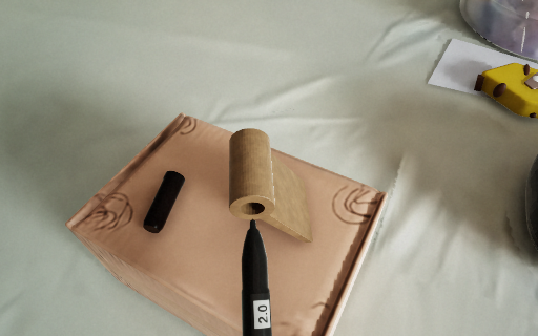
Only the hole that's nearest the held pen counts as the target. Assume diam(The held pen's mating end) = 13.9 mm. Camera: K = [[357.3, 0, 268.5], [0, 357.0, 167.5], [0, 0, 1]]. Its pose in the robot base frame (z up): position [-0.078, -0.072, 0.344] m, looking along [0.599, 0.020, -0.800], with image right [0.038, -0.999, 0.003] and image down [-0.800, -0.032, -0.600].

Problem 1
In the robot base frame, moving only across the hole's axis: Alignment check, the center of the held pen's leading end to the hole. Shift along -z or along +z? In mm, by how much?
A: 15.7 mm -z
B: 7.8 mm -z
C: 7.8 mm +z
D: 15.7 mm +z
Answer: B

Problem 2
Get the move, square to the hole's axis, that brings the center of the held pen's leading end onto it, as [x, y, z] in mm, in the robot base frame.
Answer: [0.0, 0.2, -7.8]

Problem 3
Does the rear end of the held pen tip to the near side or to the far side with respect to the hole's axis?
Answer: far side

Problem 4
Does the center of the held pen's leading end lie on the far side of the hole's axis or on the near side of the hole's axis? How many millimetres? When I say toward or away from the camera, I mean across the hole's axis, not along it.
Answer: near side, 7.8 mm

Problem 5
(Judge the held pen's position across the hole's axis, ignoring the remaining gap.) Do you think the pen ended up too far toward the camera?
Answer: Yes

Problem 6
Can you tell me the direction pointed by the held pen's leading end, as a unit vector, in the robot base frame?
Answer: [0.95, 0.09, 0.29]

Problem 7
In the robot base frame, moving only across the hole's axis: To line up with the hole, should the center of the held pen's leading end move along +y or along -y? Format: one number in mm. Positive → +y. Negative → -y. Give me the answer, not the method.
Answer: +0.2
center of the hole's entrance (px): (252, 208)
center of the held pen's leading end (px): (252, 218)
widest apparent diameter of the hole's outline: 25 px
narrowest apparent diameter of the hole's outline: 13 px
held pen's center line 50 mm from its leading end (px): (256, 315)
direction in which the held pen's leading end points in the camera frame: [-0.05, -0.94, 0.34]
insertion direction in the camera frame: [-0.06, -0.80, 0.60]
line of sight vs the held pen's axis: 78°

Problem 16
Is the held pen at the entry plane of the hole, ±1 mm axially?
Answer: no
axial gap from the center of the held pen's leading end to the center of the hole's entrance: 11.0 mm
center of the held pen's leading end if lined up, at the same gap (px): (252, 225)
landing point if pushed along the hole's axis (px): (252, 201)
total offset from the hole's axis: 7.8 mm
